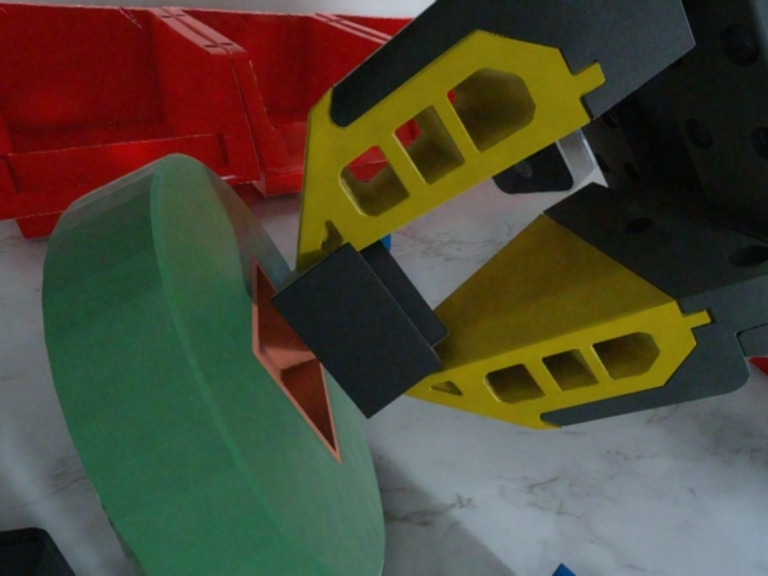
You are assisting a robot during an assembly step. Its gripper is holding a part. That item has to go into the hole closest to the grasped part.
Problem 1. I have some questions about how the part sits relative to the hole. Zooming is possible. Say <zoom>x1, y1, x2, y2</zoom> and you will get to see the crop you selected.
<zoom>130, 196, 510, 576</zoom>
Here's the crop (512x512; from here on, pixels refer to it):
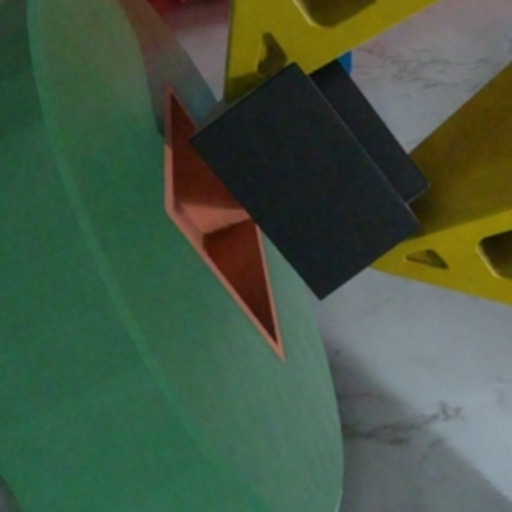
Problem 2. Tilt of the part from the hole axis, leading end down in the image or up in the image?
Down
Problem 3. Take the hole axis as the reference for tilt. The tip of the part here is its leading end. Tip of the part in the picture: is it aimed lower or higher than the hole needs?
lower
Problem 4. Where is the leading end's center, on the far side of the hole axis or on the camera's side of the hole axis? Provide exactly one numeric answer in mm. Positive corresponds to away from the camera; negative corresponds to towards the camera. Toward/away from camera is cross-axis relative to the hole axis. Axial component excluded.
-0.1
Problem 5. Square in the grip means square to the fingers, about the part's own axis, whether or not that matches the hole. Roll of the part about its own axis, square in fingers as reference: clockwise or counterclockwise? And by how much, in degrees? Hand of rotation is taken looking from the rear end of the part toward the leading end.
Clockwise, 10.9 deg
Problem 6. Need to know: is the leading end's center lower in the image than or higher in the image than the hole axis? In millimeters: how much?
Higher, 0.4 mm
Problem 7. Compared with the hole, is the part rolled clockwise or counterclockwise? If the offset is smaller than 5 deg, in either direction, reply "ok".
Clockwise
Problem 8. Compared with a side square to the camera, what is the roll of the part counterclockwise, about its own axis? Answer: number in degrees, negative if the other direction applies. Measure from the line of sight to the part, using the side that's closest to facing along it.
12.4
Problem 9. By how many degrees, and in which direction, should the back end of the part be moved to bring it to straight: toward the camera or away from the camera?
2.0°, away from the camera
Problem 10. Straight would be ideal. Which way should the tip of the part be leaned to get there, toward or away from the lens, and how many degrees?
Toward the lens, 2.0°
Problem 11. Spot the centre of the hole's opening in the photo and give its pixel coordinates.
(222, 213)
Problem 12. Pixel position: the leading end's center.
(260, 193)
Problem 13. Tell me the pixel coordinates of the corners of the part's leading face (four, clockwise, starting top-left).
(211, 106), (311, 229), (320, 302), (187, 141)
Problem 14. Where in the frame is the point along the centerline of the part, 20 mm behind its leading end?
(354, 123)
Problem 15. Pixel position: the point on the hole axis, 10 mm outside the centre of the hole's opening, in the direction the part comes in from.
(275, 188)
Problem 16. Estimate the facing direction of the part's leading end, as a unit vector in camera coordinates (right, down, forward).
[-0.80, 0.60, 0.04]
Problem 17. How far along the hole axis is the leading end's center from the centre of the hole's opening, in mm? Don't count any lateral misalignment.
7.4 mm
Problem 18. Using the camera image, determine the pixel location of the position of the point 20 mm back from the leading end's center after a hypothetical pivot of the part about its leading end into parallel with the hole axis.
(366, 143)
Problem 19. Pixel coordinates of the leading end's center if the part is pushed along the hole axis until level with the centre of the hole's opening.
(221, 211)
